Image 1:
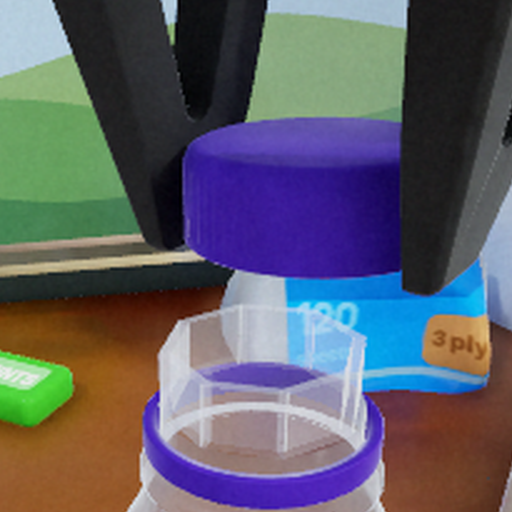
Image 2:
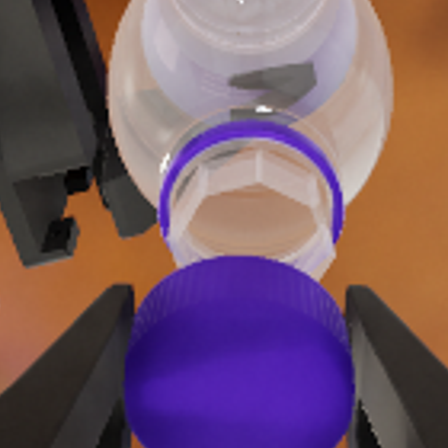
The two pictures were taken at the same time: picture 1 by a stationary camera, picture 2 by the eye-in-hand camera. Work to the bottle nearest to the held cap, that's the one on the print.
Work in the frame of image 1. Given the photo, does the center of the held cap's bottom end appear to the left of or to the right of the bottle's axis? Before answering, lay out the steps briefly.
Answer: Leading end at x=310, y=237, bottle at x=262, y=344
Gap along the axis ≈ 11.1 mm
Pushed straight on, it lands at x=305, y=322
Its miss has a component of 41.7 px to the right
Scale that way ≈ 8.48 px/mm
Offset = 41.7 / 8.48 = 4.9 mm
Answer: right

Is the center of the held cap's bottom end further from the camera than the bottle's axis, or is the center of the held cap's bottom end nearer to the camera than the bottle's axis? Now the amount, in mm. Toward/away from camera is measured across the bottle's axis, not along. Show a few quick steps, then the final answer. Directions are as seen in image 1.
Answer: Image 1: leading end at x=310, y=237, bottle at x=262, y=344
Image 2: leading end at x=238, y=343, bottle at x=251, y=248
Let g be the gap along the axis, d the offset away from image 1's camera, and s the offset to the right in image 1
s ≈ 4.9 mm
In image 1 it looks 12.7 mm out along the axis: 0.9 g + 0.44 d - 0.01 s = 12.7
In image 2 it looks 12.7 mm out along the axis: 0.54 g + 0.77 d + 0.34 s = 12.7
Solving: g = 10.9 mm, d = 6.7 mm
Answer: 6.7 mm further

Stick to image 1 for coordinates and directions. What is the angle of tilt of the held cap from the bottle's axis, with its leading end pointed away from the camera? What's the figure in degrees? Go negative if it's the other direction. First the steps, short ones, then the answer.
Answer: If it were straight, the held cap would be seen about 70° from end-on
It's seen about 73° from end-on
Its tail end leans 73 - 70 = 3° further from the camera, so its leading end points nearer to the camera
Answer: -3
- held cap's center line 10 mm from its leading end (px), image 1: x=316, y=152
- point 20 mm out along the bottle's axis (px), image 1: x=268, y=179
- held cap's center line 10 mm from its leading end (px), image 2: x=238, y=398
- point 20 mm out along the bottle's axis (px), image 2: x=252, y=338
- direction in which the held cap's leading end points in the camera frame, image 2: [0.02, -0.42, 0.91]
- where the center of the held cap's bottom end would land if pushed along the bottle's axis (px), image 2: x=239, y=294

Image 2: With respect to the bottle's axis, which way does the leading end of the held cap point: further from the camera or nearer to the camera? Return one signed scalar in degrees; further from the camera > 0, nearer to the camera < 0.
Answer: -3

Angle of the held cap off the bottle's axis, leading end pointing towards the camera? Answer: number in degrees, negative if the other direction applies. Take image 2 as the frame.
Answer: +3
